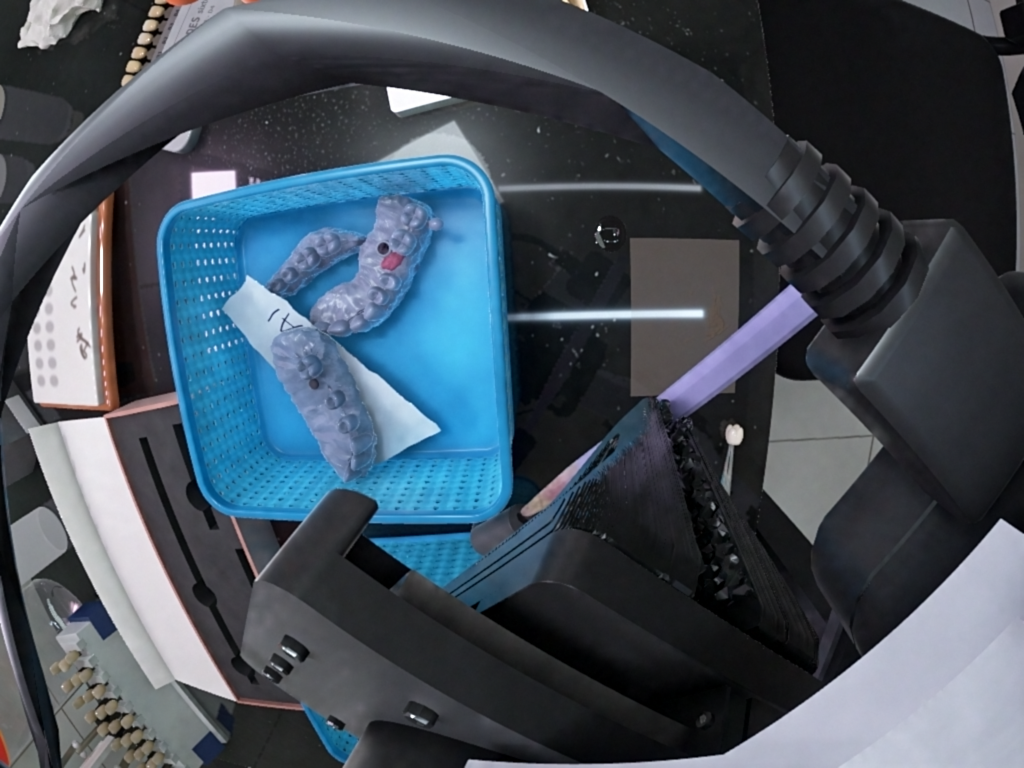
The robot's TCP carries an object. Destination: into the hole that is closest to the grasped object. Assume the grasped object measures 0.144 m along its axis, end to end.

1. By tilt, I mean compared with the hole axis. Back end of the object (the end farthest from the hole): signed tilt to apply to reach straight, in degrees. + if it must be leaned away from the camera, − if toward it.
7°

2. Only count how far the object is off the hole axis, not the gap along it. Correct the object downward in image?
Yes

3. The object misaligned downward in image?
No

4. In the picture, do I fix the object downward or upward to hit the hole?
Fix it downward in the picture.

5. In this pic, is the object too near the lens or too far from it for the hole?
Too far

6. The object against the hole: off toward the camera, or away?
away

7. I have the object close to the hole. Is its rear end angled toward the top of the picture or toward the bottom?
Top

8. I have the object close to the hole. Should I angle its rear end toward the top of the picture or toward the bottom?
Bottom
